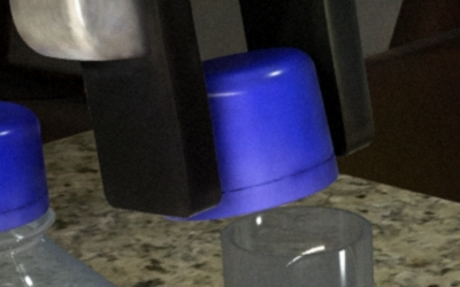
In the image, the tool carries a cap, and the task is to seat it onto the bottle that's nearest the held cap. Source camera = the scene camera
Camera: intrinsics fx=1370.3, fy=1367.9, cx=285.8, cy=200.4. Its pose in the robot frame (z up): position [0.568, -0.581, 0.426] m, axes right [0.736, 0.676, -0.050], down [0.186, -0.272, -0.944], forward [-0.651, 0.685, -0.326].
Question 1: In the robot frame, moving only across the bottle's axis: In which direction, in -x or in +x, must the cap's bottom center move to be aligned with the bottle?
+x
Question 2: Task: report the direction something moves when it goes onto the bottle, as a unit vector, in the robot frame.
[0.00, 0.00, -1.00]
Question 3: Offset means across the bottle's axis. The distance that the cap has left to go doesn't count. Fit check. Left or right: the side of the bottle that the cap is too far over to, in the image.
Left
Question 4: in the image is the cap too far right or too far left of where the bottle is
too far left
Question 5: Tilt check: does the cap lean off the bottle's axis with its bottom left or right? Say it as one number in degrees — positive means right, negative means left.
+9
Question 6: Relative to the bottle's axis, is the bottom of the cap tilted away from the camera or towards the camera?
Towards
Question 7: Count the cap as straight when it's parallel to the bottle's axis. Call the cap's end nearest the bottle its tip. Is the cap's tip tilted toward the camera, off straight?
Yes.
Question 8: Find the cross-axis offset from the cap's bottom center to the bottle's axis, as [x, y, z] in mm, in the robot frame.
[8.1, 2.3, 0.0]
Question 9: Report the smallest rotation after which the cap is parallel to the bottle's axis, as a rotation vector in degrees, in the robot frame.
[-1, 11, 0]
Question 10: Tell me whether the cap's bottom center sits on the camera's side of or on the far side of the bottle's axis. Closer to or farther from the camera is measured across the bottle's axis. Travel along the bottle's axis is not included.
Far side
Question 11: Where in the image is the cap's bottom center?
(249, 193)
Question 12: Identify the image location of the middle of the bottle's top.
(296, 230)
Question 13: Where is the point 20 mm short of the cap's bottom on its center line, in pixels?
(224, 77)
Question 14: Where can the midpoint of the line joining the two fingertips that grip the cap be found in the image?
(249, 176)
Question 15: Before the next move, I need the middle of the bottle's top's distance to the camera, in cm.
22.7 cm
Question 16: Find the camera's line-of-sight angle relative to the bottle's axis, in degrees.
70 degrees
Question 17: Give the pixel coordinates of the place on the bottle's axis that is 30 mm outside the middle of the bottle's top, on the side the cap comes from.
(287, 54)
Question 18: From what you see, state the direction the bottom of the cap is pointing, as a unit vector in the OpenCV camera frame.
[0.21, 0.96, 0.21]
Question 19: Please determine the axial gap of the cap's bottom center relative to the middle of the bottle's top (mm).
5.6 mm
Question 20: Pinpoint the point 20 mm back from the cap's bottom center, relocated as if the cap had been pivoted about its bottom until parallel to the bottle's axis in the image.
(242, 77)
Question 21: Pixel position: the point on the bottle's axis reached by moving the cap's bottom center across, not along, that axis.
(294, 199)
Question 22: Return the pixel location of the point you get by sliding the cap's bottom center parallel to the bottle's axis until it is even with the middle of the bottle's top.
(251, 225)
